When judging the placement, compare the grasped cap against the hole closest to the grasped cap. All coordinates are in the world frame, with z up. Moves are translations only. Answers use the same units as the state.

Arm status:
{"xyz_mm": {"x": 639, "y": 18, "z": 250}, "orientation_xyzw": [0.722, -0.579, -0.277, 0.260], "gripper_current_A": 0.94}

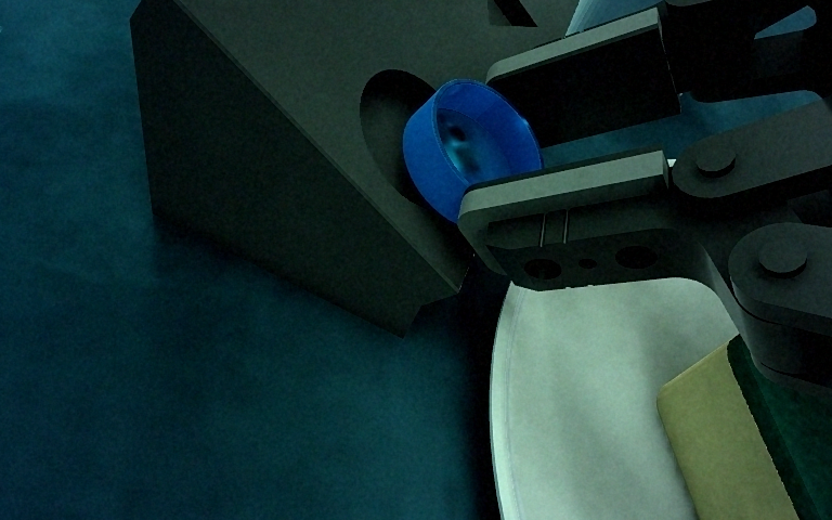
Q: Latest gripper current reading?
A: 0.94 A
